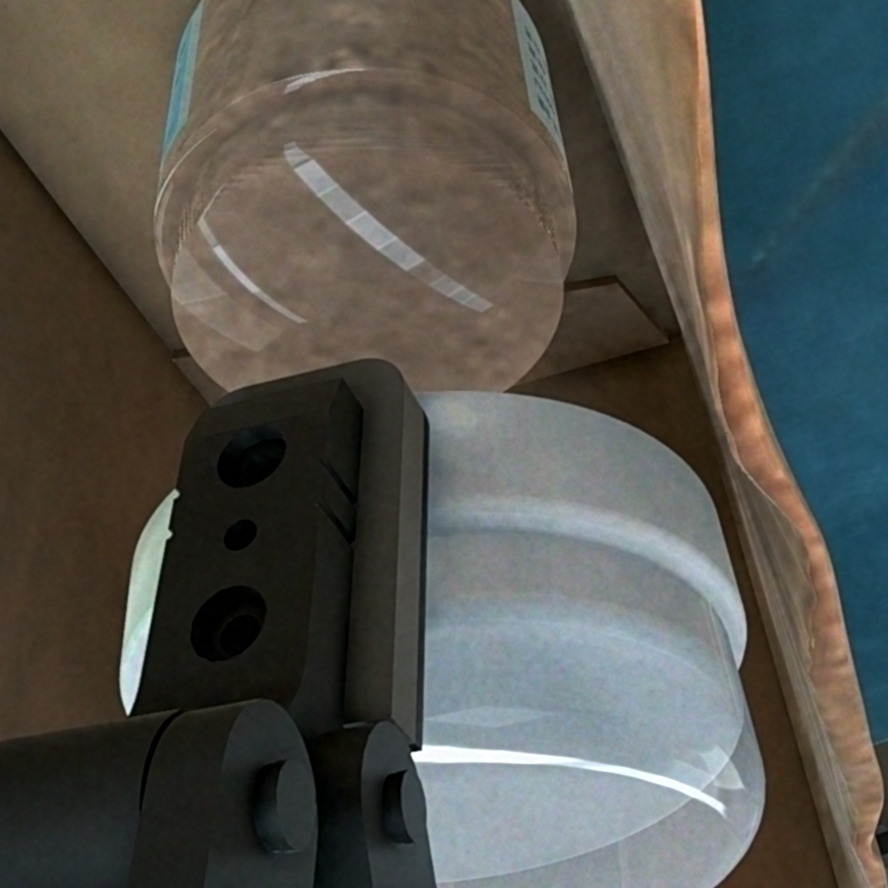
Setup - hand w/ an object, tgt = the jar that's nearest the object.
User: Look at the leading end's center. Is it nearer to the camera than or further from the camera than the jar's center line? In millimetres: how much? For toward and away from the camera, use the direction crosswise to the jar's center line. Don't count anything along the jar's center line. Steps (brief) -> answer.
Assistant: Leading end at (432, 583), jar at (371, 308)
Gap along the axis ≈ 55.9 mm
Pushed straight on, it lands at (413, 271)
Its miss has a component of 35.5 px nearer to the camera
Scale that way ≈ 4.67 px/mm
Offset = 35.5 / 4.67 = 7.6 mm
=> nearer, 7.6 mm
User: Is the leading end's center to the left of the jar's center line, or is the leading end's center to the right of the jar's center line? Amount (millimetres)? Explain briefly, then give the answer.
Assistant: Leading end at (432, 583), jar at (371, 308)
Gap along the axis ≈ 55.9 mm
Pushed straight on, it lands at (413, 271)
Its miss has a component of 44.0 px to the right
Scale that way ≈ 6.47 px/mm
Offset = 44.0 / 6.47 = 6.8 mm
=> right, 6.8 mm
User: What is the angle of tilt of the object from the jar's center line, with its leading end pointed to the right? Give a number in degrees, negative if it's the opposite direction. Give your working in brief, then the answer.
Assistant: Leading end at (432, 583)
30 mm back along its center line: (452, 824)
If it were straight, that would be at (448, 825)
The difference has a component of 4.9 px to the right
At about 9.48 px/mm, that's 4.9 / 9.48 = 0.5 mm
Its back end leans asin(0.5 / 30) = 1° that way, so its leading end points to the left
=> -1
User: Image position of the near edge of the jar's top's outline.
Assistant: (361, 150)
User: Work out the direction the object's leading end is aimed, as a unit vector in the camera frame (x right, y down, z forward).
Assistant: [-0.11, -0.73, 0.67]
